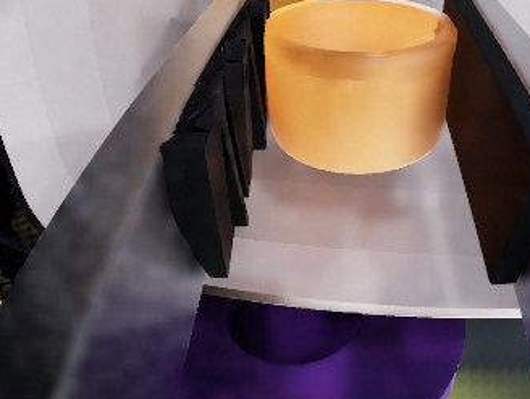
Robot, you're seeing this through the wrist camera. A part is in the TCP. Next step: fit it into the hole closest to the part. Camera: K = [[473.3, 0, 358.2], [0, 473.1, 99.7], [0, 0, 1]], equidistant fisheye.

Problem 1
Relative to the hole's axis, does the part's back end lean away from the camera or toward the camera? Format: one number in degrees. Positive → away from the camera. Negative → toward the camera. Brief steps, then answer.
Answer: If it were straight, the part would be seen about 60° from end-on
It's seen about 60° from end-on
Its back end leans 60 - 60 = 0°
So: 0
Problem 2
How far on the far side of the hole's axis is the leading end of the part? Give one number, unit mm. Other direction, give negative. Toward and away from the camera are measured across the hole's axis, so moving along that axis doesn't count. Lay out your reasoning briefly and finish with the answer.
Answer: Leading end at [357, 126], hole at [292, 306]
Gap along the axis ≈ 45.2 mm
Pushed straight in, it lands at [356, 296]
Its miss has a component of 6.7 px away from the camera
Scale that way ≈ 3.31 px/mm
Offset = 6.7 / 3.31 = 2.0 mm
So: 2.0
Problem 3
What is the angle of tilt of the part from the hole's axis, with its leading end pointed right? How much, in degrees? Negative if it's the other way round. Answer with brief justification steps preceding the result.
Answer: Leading end at [357, 126]
10 mm back along its center line: [357, 74]
If it were straight, that would be at [357, 73]
The difference has a component of 0.1 px right
At about 6.05 px/mm, that's 0.1 / 6.05 = 0.0 mm
Its back end leans asin(0.0 / 10) = 0° that way
So: 0
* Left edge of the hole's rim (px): [223, 307]
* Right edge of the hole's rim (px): [363, 302]
